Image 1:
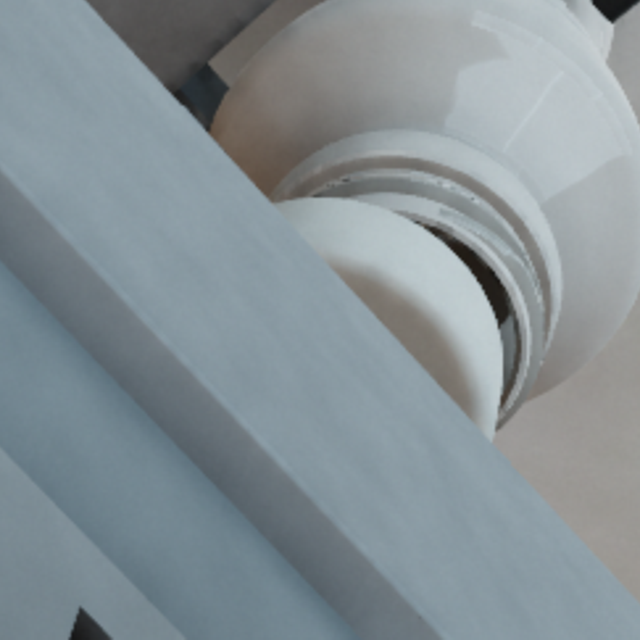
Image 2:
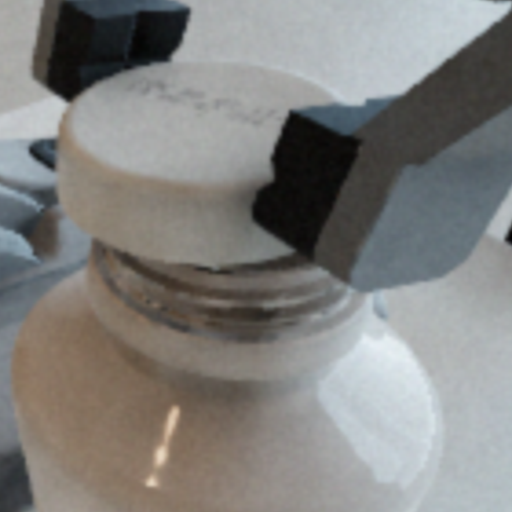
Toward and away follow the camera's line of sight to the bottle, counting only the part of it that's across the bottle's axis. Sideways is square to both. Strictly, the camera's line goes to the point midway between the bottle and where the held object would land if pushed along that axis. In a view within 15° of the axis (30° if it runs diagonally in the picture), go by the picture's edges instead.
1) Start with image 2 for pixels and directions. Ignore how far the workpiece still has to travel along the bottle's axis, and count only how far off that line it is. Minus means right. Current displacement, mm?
5.5 mm
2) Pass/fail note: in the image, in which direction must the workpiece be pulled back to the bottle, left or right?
Right
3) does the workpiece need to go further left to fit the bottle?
no
